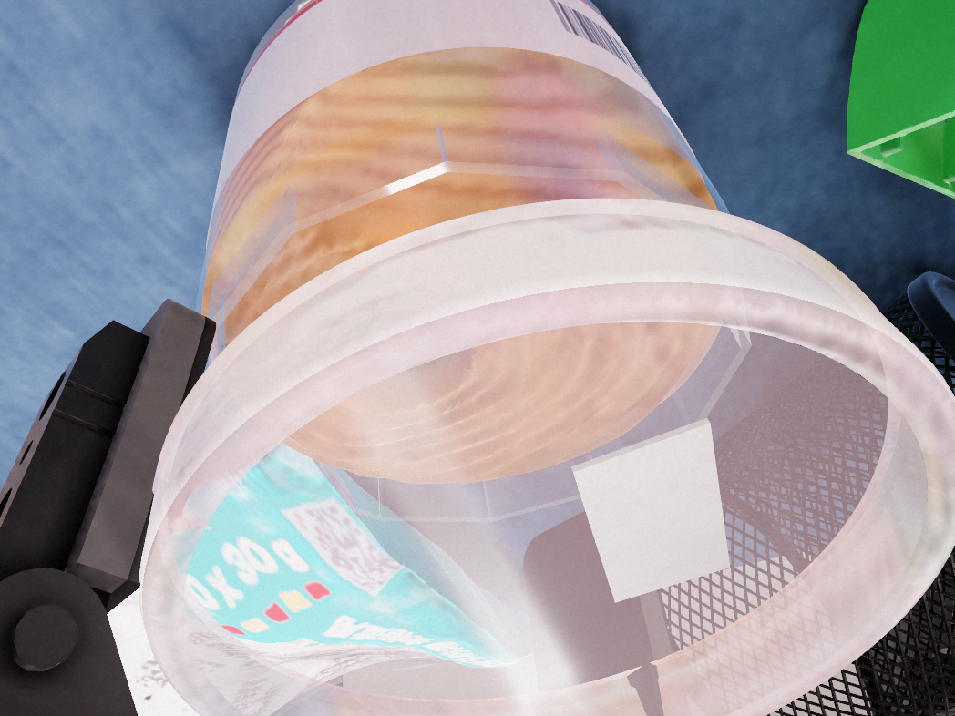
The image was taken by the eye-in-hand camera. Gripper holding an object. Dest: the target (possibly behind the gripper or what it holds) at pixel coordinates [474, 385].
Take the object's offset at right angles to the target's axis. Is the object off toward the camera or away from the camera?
toward the camera
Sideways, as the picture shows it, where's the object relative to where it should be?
Too far right
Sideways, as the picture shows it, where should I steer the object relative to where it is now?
Further left
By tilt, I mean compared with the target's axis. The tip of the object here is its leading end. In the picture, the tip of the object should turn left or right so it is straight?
right
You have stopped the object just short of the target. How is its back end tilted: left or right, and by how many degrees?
Right, 4°
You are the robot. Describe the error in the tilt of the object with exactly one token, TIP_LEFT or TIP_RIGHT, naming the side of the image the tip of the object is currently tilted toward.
TIP_LEFT
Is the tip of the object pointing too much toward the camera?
No
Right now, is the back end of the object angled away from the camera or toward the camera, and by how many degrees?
Toward the camera, 7 degrees
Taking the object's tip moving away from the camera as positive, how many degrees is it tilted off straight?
7°
